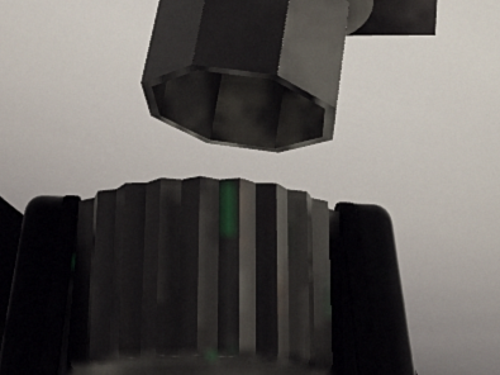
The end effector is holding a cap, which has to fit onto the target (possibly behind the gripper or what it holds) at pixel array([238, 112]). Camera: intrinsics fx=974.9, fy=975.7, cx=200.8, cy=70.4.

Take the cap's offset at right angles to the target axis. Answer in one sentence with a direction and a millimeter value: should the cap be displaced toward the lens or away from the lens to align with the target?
It should be displaced 5 mm away from the lens.
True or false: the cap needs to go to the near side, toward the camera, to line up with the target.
False
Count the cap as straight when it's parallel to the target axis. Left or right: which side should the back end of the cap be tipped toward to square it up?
Left
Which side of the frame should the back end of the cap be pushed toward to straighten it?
Left
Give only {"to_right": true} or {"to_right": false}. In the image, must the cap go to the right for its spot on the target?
{"to_right": true}
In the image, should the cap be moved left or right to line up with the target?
Right
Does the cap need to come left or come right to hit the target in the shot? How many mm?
Right, 2 mm
